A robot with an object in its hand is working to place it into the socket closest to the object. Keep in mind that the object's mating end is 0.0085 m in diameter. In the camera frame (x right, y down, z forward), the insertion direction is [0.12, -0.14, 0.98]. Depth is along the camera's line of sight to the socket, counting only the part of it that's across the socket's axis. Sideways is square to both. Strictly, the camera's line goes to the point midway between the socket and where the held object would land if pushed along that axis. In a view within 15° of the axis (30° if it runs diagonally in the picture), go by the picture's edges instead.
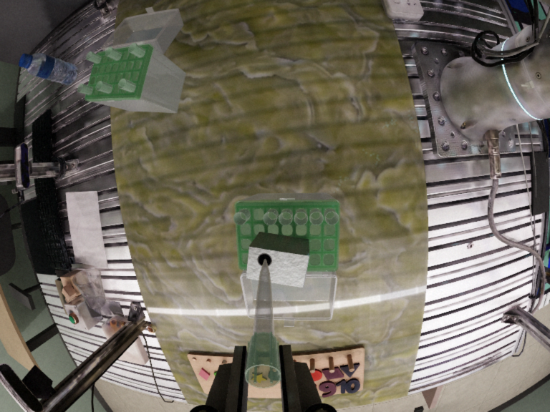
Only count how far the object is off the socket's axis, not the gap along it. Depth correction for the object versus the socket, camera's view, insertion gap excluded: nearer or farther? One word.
farther
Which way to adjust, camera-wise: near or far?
Far.
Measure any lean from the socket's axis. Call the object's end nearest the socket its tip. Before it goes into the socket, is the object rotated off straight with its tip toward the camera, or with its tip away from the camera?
It's rotated with its tip away from the camera.
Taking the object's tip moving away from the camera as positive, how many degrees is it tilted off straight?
5°
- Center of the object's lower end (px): [265, 259]
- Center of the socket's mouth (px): [264, 260]
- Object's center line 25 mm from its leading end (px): [264, 268]
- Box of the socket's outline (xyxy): [258, 254, 271, 266]
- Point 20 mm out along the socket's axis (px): [261, 267]
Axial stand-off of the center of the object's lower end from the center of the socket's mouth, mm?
Can't tell exactly at this size: roughly 0 to 22 mm. A closer look would settle it.
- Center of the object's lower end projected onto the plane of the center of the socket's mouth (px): [265, 258]
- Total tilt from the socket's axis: 9°
